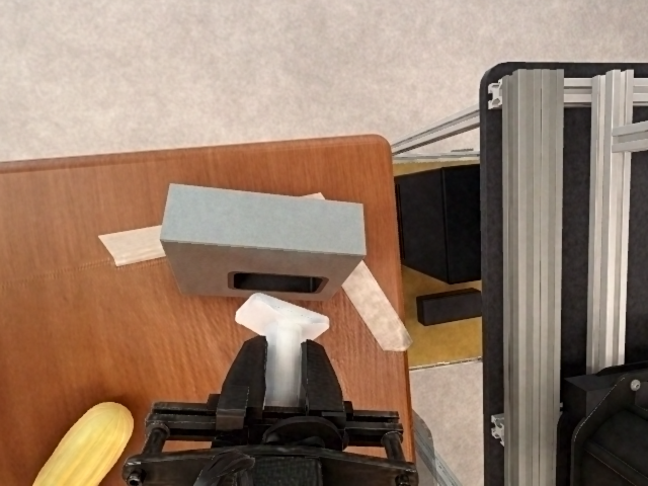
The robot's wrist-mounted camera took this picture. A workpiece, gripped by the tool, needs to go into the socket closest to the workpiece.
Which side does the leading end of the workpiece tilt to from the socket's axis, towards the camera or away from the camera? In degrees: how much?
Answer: Away, 18 degrees
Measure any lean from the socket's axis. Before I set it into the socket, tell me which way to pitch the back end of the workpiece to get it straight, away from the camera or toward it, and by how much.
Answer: Away from the camera by 18°
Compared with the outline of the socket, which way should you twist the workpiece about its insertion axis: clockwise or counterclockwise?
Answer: Twist it counterclockwise.
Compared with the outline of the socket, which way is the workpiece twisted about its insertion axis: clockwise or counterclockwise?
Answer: It's twisted clockwise.
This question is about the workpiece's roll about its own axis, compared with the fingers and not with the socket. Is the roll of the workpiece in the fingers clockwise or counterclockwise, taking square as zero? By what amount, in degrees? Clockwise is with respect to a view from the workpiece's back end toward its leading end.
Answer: Clockwise, 27 degrees
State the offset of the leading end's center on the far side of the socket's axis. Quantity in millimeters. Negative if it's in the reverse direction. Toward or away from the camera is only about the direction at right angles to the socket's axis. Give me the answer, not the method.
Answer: -7
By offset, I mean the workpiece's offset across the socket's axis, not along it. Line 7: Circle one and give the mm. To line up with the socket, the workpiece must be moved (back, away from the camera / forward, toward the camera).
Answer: Back, away from the camera, 7 mm
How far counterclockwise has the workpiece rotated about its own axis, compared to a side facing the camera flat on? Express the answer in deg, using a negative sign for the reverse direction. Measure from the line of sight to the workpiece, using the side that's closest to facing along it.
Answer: -29
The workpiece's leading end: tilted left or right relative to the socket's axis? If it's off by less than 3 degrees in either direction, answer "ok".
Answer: ok
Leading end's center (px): (283, 315)
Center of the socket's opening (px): (277, 283)
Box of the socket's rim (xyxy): [233, 272, 324, 293]
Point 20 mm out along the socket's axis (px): (276, 316)
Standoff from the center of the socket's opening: 21 mm
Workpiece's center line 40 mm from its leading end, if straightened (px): (281, 392)
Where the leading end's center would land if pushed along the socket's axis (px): (284, 279)
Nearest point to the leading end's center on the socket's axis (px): (276, 318)
